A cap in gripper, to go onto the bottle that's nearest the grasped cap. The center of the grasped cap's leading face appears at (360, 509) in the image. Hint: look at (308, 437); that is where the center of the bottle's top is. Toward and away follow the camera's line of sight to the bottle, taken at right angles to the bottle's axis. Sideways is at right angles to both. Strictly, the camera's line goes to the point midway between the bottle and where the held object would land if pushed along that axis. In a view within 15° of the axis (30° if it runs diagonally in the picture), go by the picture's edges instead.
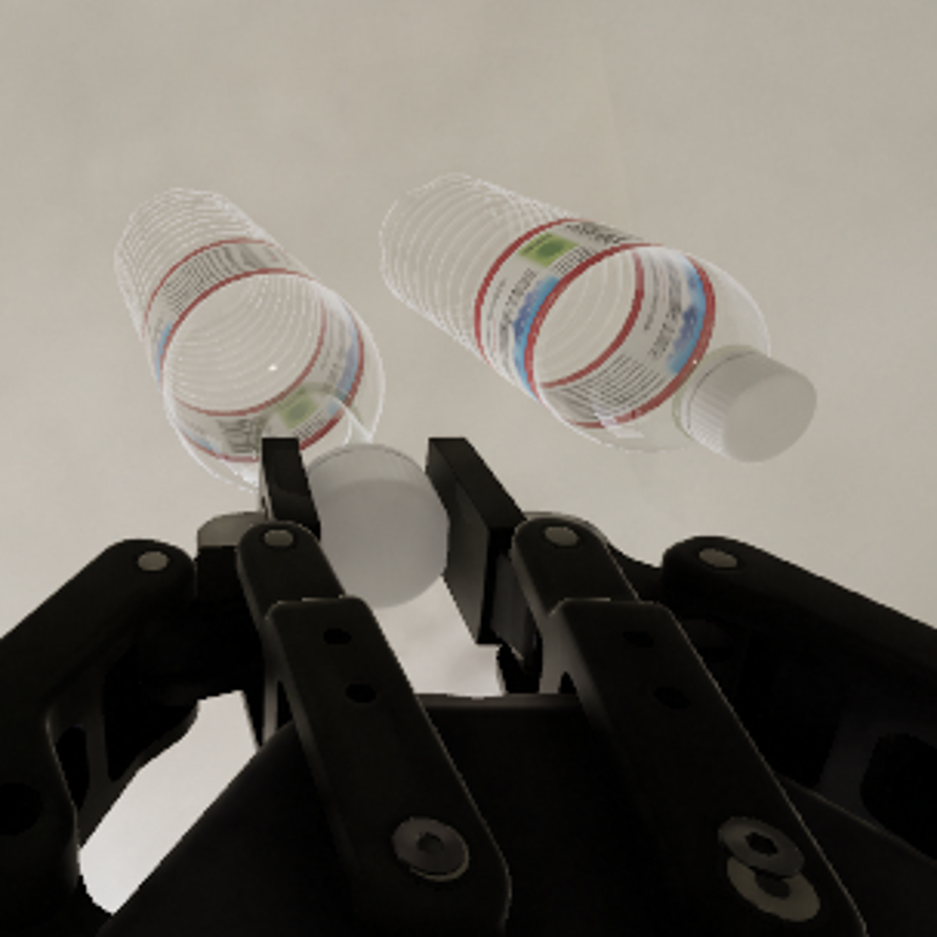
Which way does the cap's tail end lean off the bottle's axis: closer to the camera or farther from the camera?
Closer

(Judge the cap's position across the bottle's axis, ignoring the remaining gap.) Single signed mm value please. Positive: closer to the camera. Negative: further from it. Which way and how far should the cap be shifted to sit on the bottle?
-15

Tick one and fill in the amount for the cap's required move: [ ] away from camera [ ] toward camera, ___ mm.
Away from camera, 15 mm
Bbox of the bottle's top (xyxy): [253, 385, 363, 486]
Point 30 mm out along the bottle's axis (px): (351, 496)
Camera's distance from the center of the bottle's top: 22.4 cm
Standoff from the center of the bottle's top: 54 mm
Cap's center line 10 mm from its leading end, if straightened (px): (380, 537)
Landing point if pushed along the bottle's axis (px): (280, 395)
